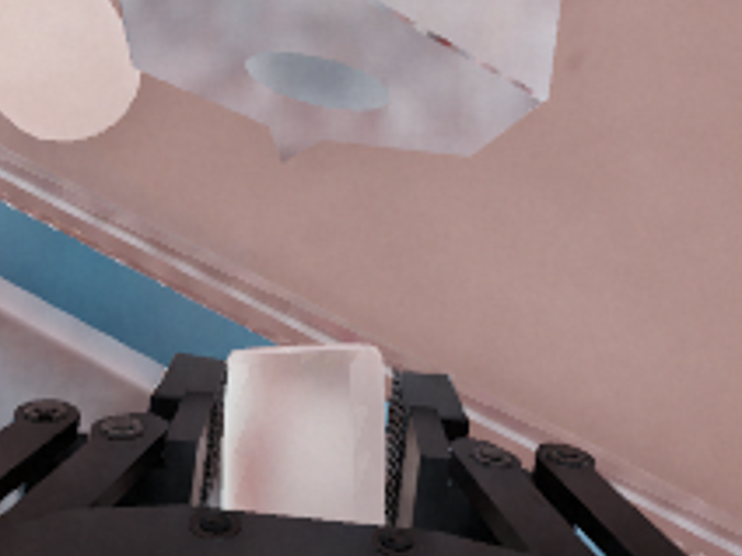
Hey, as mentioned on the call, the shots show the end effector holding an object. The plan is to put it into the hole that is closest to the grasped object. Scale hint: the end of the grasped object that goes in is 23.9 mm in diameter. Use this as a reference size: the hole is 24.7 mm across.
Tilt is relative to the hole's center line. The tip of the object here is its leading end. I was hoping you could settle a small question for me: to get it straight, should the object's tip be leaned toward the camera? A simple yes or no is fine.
No

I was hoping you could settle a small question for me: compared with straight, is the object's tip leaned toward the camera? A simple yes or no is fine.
Yes

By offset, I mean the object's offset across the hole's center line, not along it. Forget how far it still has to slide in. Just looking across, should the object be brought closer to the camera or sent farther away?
closer

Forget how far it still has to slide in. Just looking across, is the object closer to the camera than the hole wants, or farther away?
farther away

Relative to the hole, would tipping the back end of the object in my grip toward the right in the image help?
No

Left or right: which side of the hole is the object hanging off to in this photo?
right
